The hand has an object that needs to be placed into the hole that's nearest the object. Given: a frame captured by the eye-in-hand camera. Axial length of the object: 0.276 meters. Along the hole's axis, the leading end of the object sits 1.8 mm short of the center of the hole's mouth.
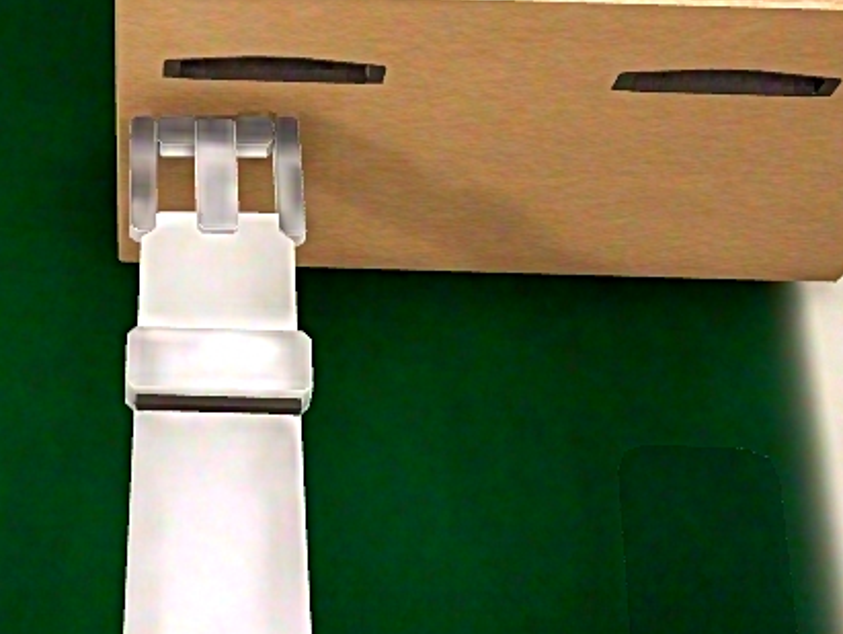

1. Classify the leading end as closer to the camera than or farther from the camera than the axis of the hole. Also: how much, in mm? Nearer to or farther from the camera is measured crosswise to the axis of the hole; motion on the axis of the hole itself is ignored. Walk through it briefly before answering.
Leading end at (215, 116), hole at (274, 69)
Gap along the axis ≈ 1.8 mm
Pushed straight in, it lands at (215, 103)
Its miss has a component of 34.4 px farther from the camera
Scale that way ≈ 4.24 px/mm
Offset = 34.4 / 4.24 = 8.1 mm
=> 8.1 mm farther
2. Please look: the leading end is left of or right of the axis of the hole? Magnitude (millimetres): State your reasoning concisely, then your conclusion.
Leading end at (215, 116), hole at (274, 69)
Gap along the axis ≈ 1.8 mm
Pushed straight in, it lands at (215, 103)
Its miss has a component of 58.3 px left
Scale that way ≈ 8.35 px/mm
Offset = 58.3 / 8.35 = 7.0 mm
=> 7.0 mm left
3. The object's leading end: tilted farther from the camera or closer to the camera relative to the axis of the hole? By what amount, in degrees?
10° farther
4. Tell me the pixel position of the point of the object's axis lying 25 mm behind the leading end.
(212, 286)
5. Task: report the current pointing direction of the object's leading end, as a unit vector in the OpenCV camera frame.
[0.04, -0.84, 0.55]
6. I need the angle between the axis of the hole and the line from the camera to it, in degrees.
59
